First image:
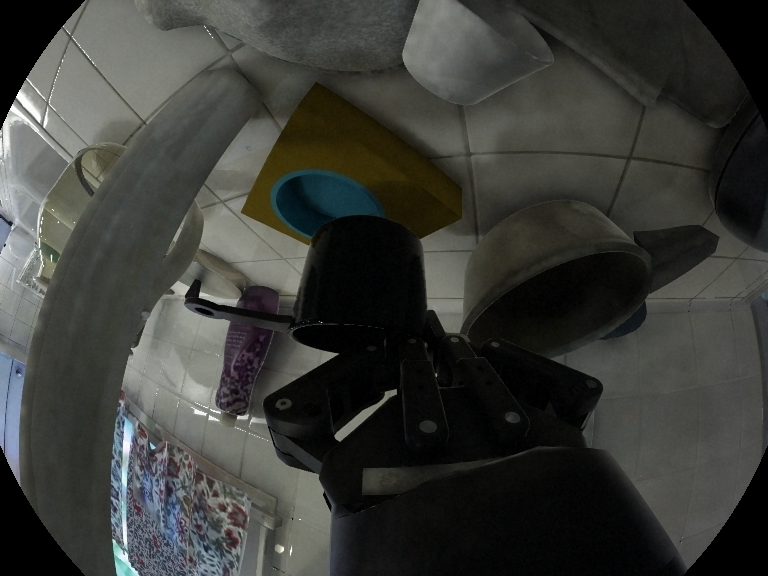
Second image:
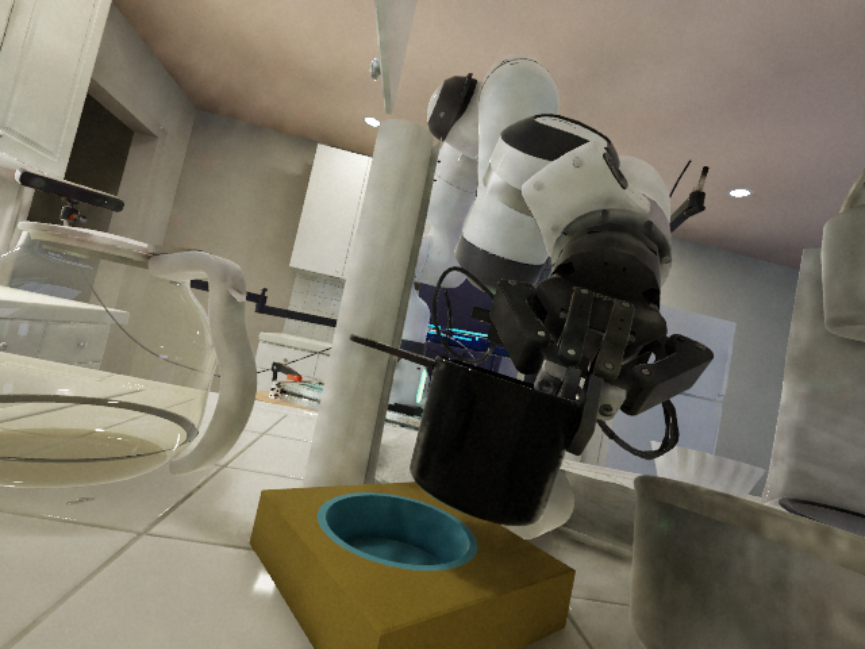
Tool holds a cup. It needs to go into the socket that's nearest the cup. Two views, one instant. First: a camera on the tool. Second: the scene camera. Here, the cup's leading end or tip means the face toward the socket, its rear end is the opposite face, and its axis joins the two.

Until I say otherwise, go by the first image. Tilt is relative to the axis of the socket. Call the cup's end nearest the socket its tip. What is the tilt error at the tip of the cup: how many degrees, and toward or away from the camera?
2° away from the camera
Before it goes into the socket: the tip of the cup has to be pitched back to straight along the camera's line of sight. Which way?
Toward the lens
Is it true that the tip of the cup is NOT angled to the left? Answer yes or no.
no
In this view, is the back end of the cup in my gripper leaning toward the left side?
No
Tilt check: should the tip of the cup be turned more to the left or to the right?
right
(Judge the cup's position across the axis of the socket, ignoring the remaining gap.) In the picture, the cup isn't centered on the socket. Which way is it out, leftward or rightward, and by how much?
Rightward, 32.2 mm
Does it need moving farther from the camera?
Yes.
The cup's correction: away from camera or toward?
Away from the camera.
